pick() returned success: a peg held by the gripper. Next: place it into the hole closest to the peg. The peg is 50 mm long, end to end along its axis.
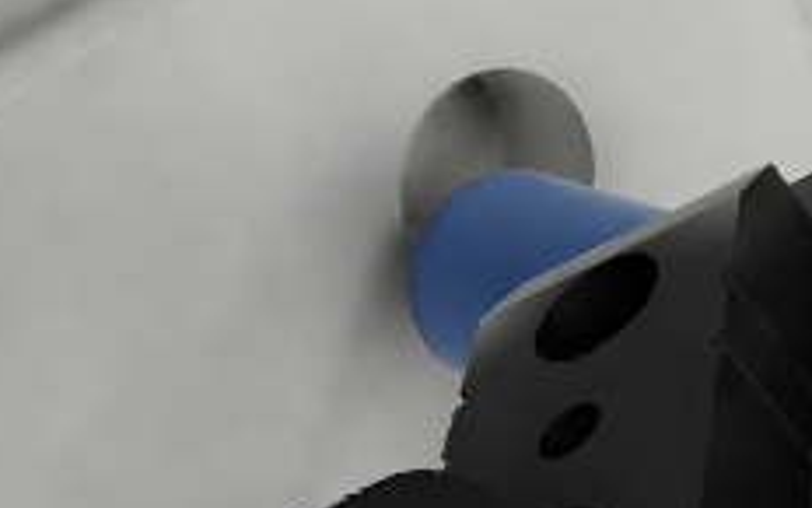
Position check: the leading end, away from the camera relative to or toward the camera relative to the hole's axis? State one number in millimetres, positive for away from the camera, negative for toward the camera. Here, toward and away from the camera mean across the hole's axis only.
-0.9

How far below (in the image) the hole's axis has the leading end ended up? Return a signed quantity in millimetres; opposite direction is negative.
6.6

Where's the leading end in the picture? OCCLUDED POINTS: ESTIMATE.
[507, 276]

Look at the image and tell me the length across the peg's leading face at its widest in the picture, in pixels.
218 px

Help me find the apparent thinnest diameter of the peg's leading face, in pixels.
196 px

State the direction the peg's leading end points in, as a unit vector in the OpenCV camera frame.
[-0.54, -0.22, 0.81]

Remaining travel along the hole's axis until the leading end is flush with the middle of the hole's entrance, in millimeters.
6.5 mm
